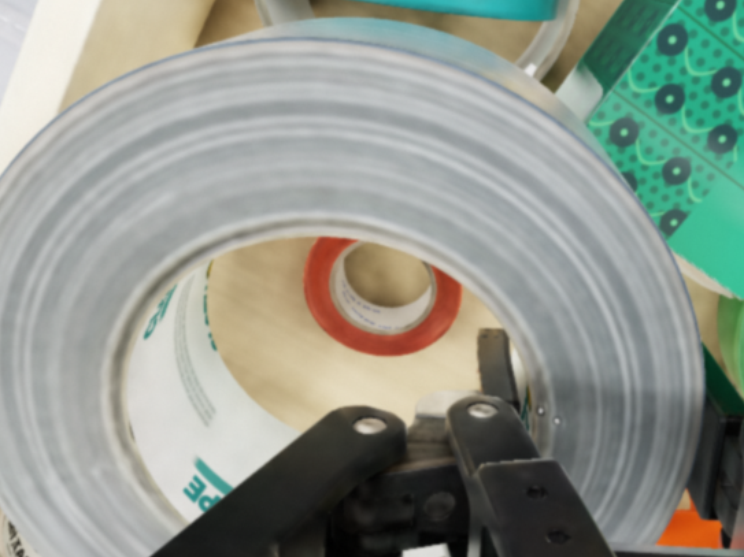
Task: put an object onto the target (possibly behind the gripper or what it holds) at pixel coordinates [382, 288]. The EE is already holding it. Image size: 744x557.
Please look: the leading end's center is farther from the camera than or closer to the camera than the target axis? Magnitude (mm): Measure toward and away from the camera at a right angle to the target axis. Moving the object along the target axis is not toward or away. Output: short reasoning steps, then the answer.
Leading end at (363, 318), target at (382, 288)
Gap along the axis ≈ 64.6 mm
Pushed straight on, it lands at (392, 228)
Its miss has a component of 59.8 px closer to the camera
Scale that way ≈ 2.81 px/mm
Offset = 59.8 / 2.81 = 21.3 mm
Answer: 21.3 mm closer

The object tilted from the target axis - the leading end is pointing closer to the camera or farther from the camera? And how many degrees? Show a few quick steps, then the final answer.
If it were straight, the object would be seen about 28° from end-on
It's seen about 26° from end-on
Its rear end leans 28 - 26 = 2° closer to the camera, so its leading end points farther from the camera
Answer: 2° farther

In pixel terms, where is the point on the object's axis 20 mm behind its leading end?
(351, 356)

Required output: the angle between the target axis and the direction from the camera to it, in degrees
25

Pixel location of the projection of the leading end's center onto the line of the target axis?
(351, 391)
